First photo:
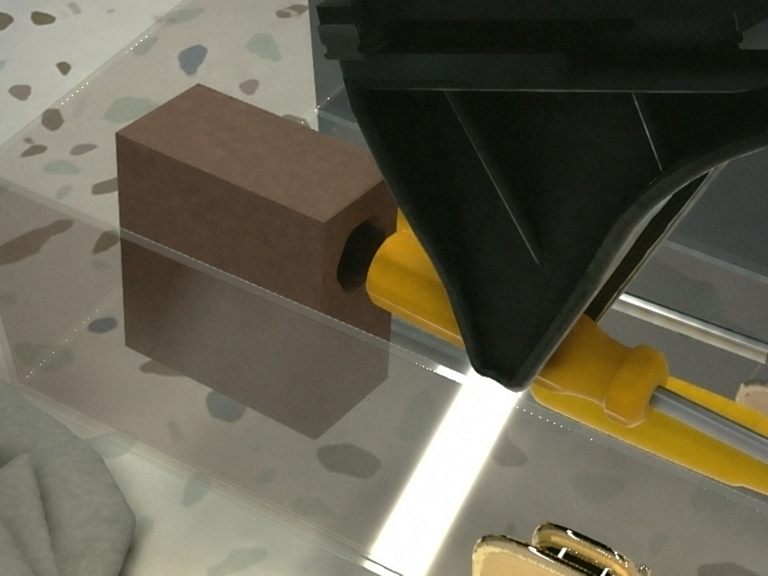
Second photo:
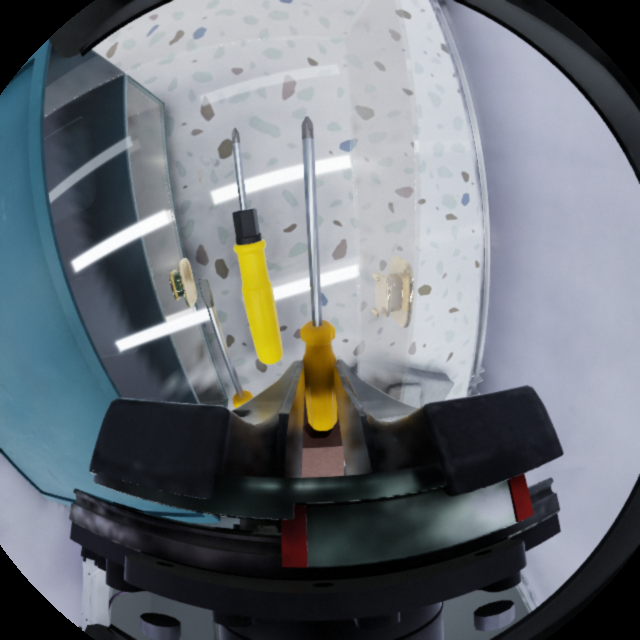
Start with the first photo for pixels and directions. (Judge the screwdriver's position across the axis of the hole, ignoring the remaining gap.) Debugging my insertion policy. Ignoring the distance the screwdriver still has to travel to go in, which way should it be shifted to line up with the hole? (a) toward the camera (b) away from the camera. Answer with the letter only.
b

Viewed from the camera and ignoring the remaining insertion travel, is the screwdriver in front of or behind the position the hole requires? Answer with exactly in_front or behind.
in_front

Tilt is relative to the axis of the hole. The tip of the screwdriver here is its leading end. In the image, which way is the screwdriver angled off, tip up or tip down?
Tip up

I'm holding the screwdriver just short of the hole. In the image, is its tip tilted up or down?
Up

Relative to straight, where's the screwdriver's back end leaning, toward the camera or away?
It's leaning away from the camera.

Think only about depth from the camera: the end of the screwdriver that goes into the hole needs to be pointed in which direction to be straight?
Away from the camera
